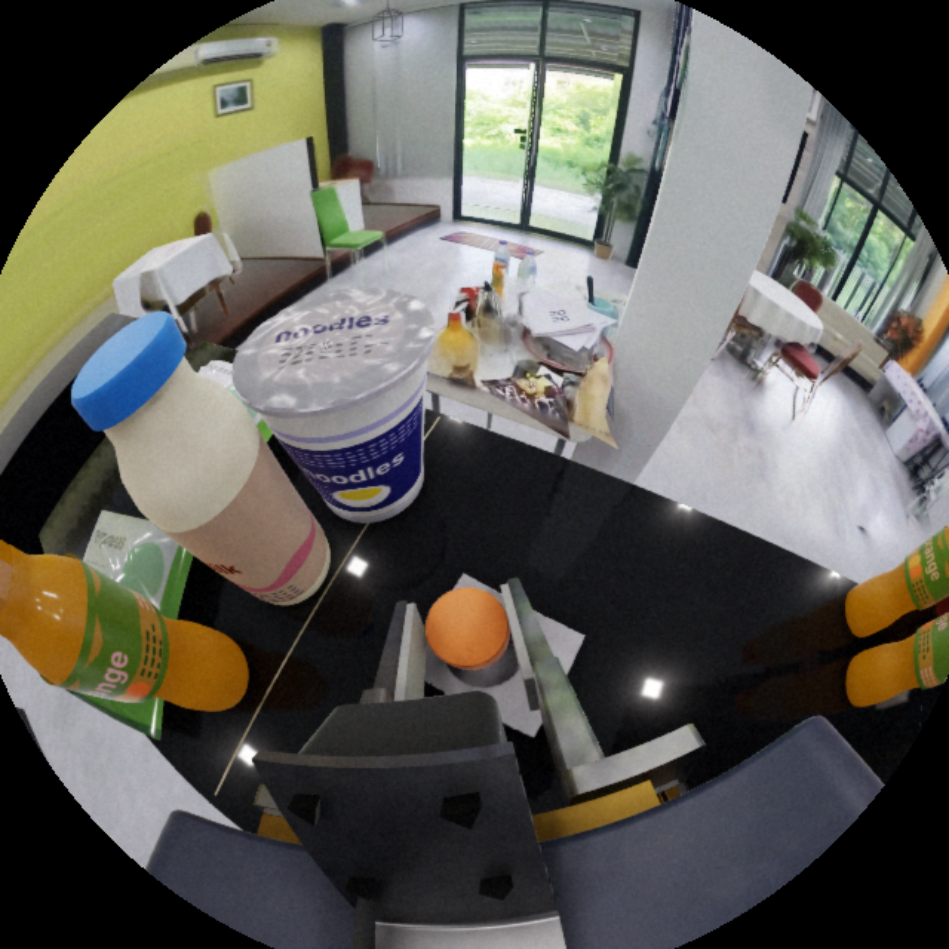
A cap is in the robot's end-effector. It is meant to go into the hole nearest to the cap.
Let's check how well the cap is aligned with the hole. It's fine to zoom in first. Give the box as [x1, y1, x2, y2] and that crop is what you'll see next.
[390, 520, 610, 740]
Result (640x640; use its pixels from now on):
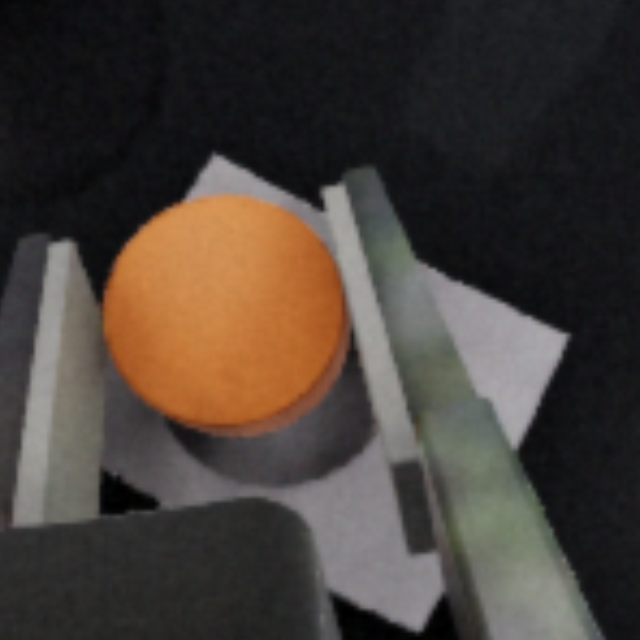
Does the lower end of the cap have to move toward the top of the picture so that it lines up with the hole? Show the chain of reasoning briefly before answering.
Leading end at (238, 329), hole at (275, 370)
Gap along the axis ≈ 5.6 mm
Pushed straight in, it lands at (236, 334)
Its miss has a component of 35.5 px toward the top of the picture
Scale that way ≈ 6.41 px/mm
Offset = 35.5 / 6.41 = 5.5 mm
Answer: No
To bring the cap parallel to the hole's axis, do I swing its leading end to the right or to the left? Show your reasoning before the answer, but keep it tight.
Leading end at (238, 329)
10 mm back along its center line: (229, 317)
If it were straight, that would be at (240, 317)
The difference has a component of 11.3 px to the left
At about 7.37 px/mm, that's 11.3 / 7.37 = 1.5 mm
Its top leans asin(1.5 / 10) = 9° that way, so its leading end points to the right
Answer: Left
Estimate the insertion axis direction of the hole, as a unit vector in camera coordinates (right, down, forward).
[-0.04, 0.57, 0.82]
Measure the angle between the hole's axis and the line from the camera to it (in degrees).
8 degrees
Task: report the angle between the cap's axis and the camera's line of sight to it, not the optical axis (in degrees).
11 degrees
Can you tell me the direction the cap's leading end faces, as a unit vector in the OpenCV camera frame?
[0.11, 0.57, 0.82]
